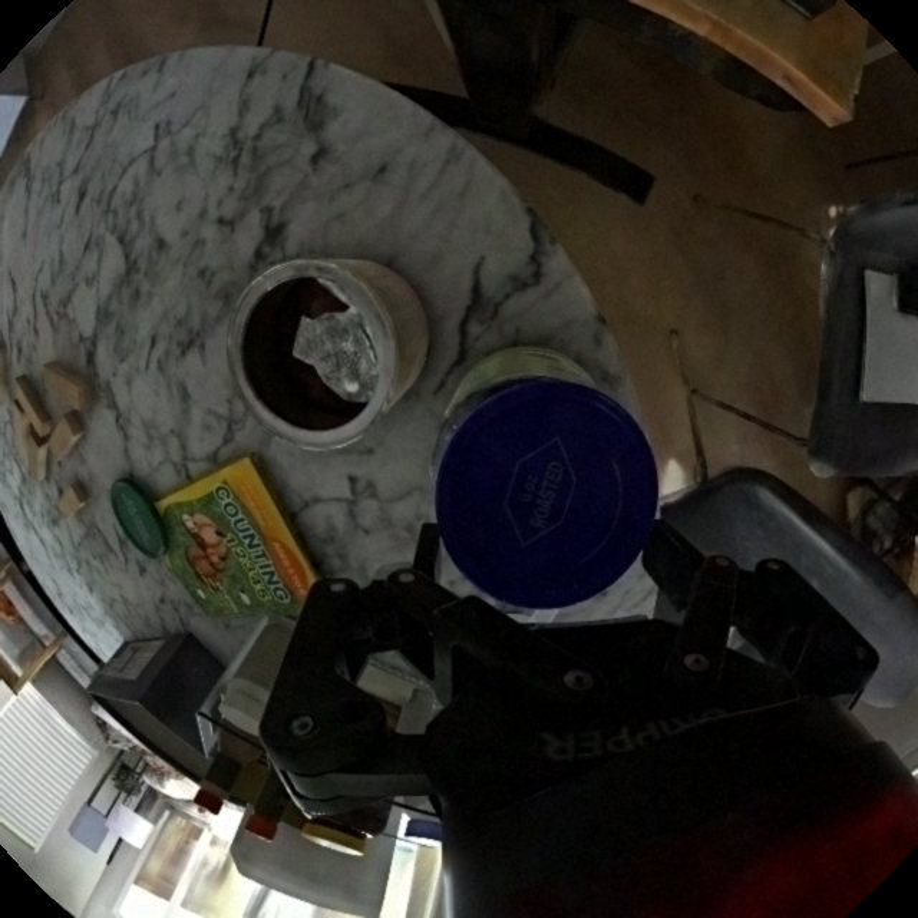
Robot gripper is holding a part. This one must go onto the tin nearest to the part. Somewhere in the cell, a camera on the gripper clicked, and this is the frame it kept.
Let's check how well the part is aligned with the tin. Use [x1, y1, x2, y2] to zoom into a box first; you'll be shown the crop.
[380, 260, 760, 640]
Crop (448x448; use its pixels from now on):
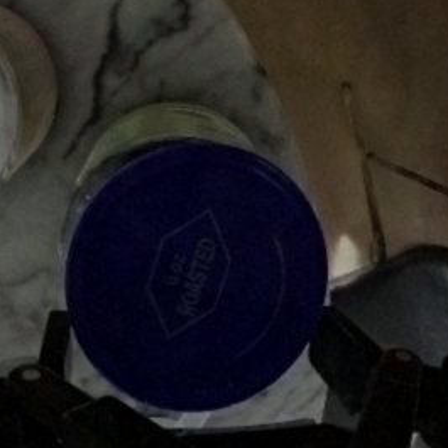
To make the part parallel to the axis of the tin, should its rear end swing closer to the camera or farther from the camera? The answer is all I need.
Farther
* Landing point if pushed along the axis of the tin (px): [198, 254]
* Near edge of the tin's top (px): [165, 135]
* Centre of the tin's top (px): [175, 254]
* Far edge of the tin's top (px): [180, 349]
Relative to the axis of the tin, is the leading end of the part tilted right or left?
Left
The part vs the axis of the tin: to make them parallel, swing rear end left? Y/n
Yes
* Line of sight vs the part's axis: 18°
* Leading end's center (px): [200, 280]
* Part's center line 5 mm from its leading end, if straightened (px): [201, 288]
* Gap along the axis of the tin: 18.0 mm
